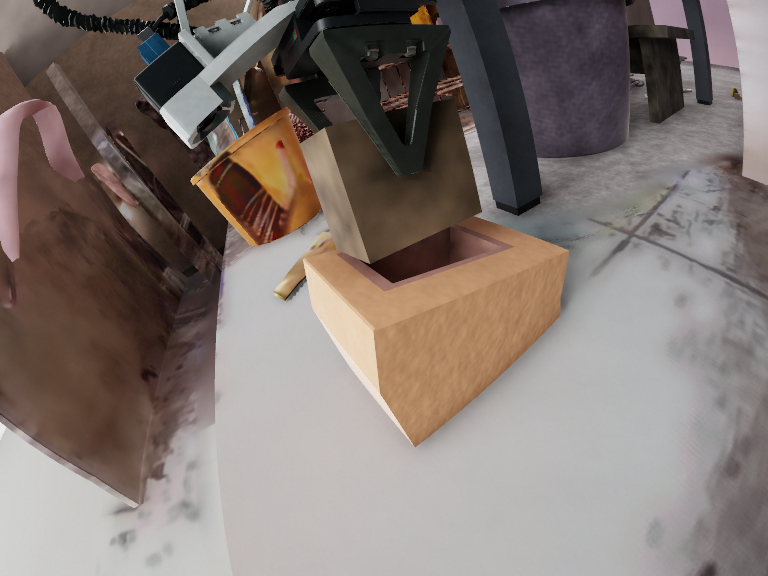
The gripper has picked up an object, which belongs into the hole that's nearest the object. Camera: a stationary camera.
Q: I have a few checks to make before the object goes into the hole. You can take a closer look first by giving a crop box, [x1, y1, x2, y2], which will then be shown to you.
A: [240, 70, 530, 360]
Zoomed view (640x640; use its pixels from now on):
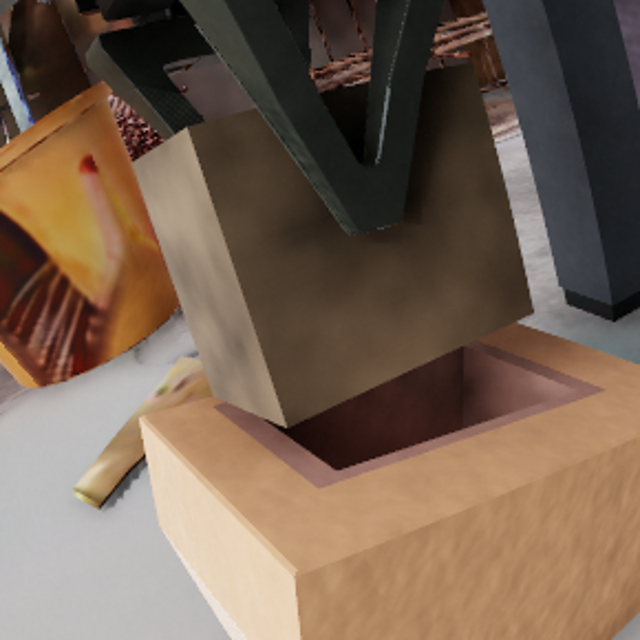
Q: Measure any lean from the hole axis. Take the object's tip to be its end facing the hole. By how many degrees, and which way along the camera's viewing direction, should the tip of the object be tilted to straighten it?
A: 2° away from the camera
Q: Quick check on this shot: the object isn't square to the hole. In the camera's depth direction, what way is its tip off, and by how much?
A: Toward the camera, 2°
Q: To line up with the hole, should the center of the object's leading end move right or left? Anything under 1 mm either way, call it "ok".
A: Right
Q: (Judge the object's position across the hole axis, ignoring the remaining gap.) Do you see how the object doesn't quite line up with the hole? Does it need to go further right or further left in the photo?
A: It needs to go further right.
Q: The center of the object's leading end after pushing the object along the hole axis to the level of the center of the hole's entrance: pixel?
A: (373, 388)
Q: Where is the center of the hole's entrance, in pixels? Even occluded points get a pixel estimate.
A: (413, 396)
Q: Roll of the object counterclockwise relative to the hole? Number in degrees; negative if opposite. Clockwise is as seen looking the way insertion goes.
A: -1
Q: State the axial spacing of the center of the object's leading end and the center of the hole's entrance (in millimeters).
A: 11
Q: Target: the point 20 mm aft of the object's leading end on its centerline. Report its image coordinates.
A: (352, 286)
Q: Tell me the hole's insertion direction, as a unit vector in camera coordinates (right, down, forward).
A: [0.07, 0.88, 0.47]
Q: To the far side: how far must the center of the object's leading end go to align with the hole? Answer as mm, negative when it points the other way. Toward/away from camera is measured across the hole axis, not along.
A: -6
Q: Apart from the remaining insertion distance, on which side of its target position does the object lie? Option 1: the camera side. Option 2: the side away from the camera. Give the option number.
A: 2
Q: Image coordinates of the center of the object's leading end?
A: (371, 353)
